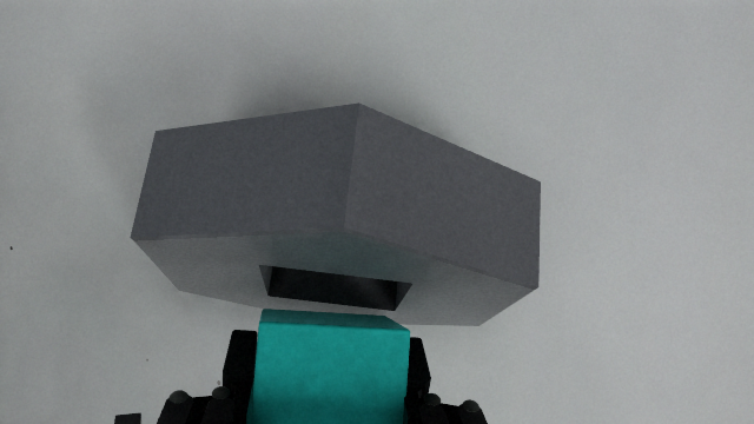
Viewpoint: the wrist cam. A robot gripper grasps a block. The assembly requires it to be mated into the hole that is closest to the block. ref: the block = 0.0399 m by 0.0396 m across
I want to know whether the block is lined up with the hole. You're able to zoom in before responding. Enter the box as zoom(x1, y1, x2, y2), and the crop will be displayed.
zoom(180, 154, 450, 424)
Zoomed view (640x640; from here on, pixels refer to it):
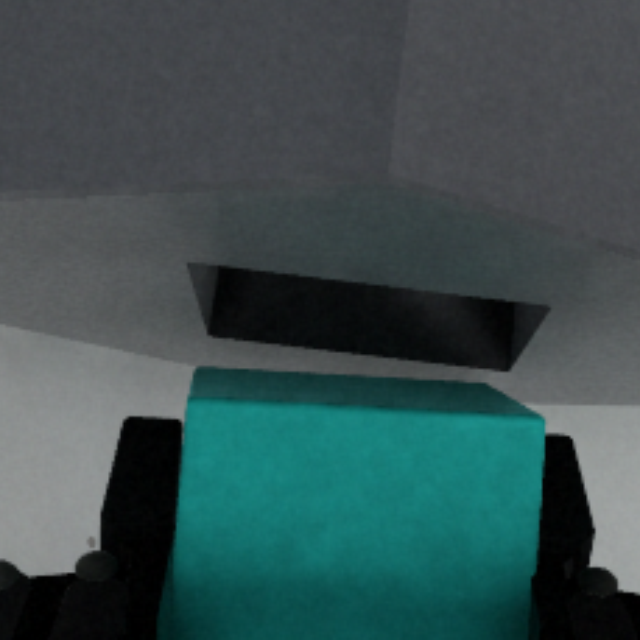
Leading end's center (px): (355, 388)
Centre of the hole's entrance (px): (364, 322)
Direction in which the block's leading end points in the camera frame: [0.07, -0.99, 0.07]
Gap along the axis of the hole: 8.2 mm
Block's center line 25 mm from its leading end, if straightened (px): (329, 600)
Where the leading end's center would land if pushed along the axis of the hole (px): (363, 322)
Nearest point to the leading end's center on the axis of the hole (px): (356, 388)
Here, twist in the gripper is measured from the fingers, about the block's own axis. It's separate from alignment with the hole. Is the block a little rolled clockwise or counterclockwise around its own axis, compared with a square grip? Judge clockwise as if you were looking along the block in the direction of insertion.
Clockwise
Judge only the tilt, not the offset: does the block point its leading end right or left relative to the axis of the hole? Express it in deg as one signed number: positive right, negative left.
-3
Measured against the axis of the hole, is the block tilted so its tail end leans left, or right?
Right
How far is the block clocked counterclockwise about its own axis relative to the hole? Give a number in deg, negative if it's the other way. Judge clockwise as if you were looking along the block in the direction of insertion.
-5
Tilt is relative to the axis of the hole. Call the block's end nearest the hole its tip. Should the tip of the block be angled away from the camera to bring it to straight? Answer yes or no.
yes
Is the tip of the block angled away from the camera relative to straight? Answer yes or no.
no
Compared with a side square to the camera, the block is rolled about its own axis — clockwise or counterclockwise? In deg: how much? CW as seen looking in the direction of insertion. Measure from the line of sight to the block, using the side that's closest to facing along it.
Clockwise, 5 deg
